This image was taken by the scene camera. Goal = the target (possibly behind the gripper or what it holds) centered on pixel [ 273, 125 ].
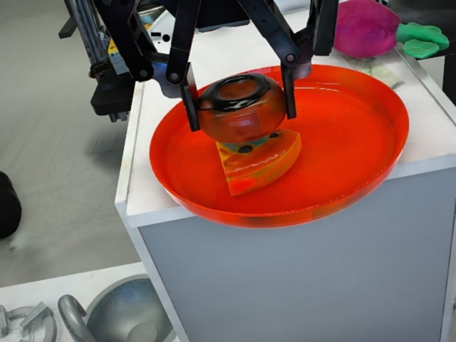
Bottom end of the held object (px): (244, 122)
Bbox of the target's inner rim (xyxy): [153, 64, 406, 214]
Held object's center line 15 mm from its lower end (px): (241, 103)
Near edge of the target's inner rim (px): (293, 210)
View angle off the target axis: 56°
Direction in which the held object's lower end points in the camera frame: [0.19, 0.79, 0.59]
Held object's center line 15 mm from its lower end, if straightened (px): (240, 103)
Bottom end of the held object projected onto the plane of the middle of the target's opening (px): (247, 136)

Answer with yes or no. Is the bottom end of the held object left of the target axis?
Yes

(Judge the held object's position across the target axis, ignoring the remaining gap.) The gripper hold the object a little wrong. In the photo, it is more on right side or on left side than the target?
Left side

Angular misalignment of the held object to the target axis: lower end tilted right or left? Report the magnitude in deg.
1° left

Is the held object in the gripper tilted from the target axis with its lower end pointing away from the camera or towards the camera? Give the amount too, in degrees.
2° towards

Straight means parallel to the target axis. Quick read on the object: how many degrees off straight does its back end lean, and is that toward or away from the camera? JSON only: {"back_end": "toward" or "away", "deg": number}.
{"back_end": "away", "deg": 2}

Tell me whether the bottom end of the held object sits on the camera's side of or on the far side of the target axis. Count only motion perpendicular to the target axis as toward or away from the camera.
Camera's side
